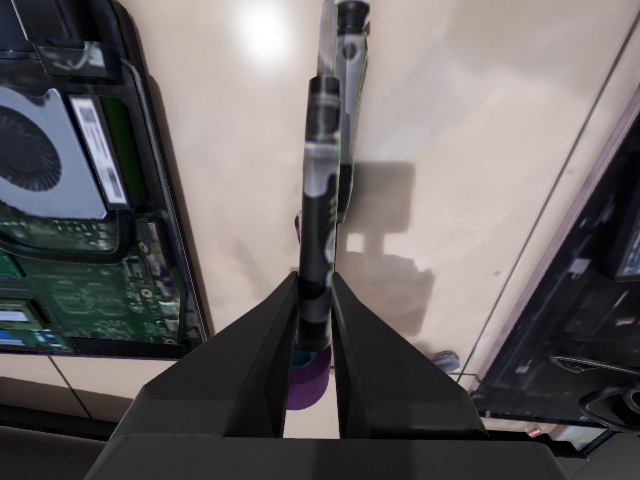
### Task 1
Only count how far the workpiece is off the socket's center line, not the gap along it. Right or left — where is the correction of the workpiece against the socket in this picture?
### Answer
Left
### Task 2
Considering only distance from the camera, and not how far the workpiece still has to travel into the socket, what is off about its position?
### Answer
It is too close to the camera
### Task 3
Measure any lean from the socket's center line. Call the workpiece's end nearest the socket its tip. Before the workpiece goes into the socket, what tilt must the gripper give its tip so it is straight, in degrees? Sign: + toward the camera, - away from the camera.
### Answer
-7°
